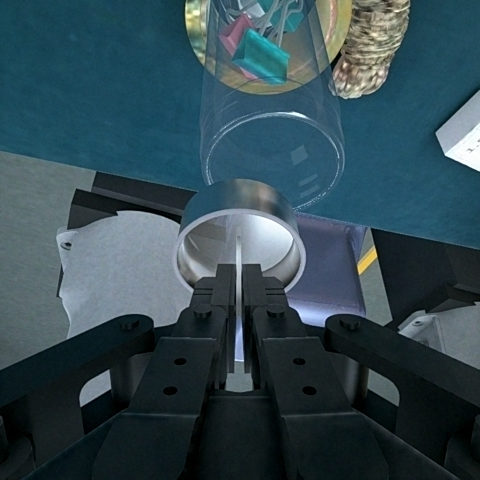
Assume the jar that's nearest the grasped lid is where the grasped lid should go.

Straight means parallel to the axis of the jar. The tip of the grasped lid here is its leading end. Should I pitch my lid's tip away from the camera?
No.

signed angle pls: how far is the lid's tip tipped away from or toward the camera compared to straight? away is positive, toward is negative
+10.9°

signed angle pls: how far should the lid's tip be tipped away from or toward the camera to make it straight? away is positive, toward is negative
-10.9°

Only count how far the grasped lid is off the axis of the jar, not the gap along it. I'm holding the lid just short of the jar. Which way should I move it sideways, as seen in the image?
Right.

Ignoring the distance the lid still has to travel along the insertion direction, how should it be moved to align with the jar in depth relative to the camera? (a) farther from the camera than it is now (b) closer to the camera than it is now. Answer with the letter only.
b
